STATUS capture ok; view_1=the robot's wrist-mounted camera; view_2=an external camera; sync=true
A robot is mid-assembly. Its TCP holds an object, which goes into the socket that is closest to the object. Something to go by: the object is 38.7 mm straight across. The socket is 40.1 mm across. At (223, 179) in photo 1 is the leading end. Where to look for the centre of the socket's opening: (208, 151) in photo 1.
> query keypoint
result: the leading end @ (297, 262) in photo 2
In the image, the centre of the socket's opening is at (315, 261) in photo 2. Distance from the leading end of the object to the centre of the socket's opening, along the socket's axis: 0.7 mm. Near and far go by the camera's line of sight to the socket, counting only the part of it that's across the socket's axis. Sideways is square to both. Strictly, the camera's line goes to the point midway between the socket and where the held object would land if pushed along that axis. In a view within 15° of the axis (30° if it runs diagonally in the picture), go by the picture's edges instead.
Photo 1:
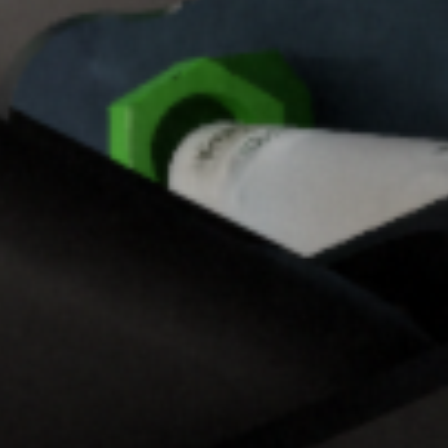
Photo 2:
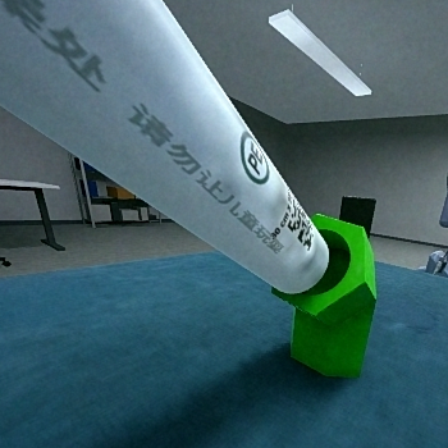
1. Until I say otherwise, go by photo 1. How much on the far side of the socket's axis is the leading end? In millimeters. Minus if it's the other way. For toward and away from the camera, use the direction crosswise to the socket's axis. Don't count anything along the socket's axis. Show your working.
Photo 1: leading end at (223, 179), socket at (208, 151)
Photo 2: leading end at (297, 262), socket at (315, 261)
Let g be the gap along the axis, d the offset away from photo 1's camera, and s the offset downward in photo 1
s ≈ 8.4 mm
In photo 1 it looks 6.2 mm out along the axis: 0.28 g + 0.96 d - 0.04 s = 6.2
In photo 2 it looks 6.4 mm out along the axis: 0.55 g - 0.15 d + 0.82 s = 6.4
Solving: g = 0.9 mm, d = 6.5 mm
So: 6.5
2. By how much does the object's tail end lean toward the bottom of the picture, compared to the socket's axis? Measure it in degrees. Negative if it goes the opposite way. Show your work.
Leading end at (223, 179)
50 mm back along its center line: (270, 192)
If it were straight, that would be at (273, 190)
The difference has a component of 2.3 px toward the bottom of the picture
At about 3.43 px/mm, that's 2.3 / 3.43 = 0.7 mm
Its tail end leans asin(0.7 / 50) = 1° that way, so its leading end points toward the top of the picture
So: 1
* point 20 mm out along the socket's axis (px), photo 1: (226, 153)
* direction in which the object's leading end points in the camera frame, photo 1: [-0.28, -0.07, 0.96]
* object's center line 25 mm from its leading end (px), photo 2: (275, 240)
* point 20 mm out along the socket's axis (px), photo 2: (300, 244)
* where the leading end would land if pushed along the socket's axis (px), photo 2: (298, 262)
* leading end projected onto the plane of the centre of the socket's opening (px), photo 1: (222, 179)
